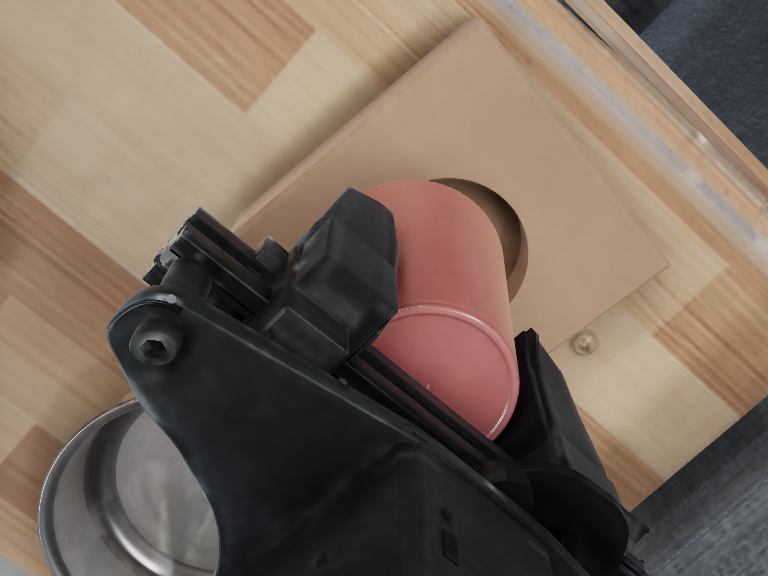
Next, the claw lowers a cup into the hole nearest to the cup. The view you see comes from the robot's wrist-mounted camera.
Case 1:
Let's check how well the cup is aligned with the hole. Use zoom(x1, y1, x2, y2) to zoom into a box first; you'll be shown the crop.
zoom(190, 0, 650, 460)
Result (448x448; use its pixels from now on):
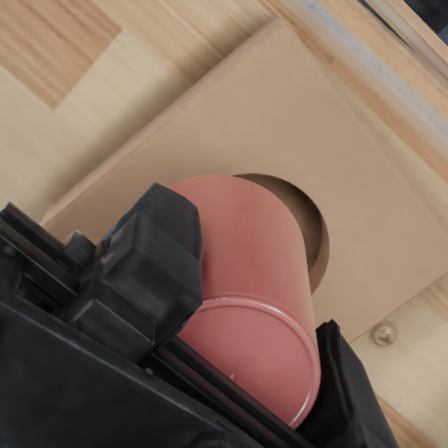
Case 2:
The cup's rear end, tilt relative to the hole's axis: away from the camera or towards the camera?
away
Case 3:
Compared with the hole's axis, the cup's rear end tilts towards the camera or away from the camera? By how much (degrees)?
away, 5°
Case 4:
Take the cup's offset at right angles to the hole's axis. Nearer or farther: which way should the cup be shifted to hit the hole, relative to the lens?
Farther
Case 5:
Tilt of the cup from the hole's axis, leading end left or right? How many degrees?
left, 1°
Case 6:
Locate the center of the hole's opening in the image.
(250, 251)
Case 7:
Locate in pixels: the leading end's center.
(213, 262)
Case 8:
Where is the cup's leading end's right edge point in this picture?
(305, 250)
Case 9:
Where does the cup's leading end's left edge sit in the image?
(123, 274)
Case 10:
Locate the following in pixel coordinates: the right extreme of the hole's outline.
(329, 241)
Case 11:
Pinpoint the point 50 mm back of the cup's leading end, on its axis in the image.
(228, 372)
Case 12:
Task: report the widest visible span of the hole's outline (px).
159 px
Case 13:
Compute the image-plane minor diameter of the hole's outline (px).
149 px
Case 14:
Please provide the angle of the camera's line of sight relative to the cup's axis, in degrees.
23°
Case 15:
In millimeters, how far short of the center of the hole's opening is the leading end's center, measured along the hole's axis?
35.0 mm
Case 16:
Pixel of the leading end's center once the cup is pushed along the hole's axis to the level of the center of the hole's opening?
(211, 220)
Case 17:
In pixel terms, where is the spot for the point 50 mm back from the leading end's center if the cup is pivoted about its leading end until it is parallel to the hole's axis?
(218, 352)
